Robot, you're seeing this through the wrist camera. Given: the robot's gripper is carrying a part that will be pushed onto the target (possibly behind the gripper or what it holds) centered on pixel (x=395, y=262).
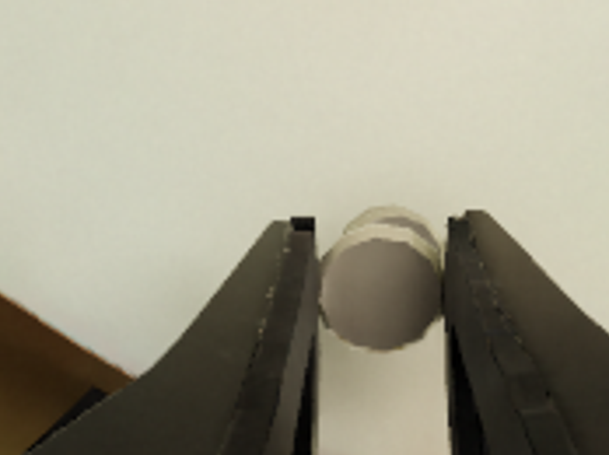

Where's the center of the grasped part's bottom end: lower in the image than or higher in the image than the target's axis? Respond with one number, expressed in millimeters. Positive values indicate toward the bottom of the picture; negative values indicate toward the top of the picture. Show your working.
Leading end at (380, 285), target at (395, 262)
Gap along the axis ≈ 21.4 mm
Pushed straight on, it lands at (368, 264)
Its miss has a component of 1.5 px toward the bottom of the picture
Scale that way ≈ 6.54 px/mm
Offset = 1.5 / 6.54 = 0.2 mm
Final answer: 0.2
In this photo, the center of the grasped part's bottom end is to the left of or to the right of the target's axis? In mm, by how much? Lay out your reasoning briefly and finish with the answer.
Leading end at (380, 285), target at (395, 262)
Gap along the axis ≈ 21.4 mm
Pushed straight on, it lands at (368, 264)
Its miss has a component of 26.5 px to the left
Scale that way ≈ 6.77 px/mm
Offset = 26.5 / 6.77 = 3.9 mm
Final answer: 3.9 mm left
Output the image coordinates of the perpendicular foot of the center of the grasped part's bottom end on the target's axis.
(412, 282)
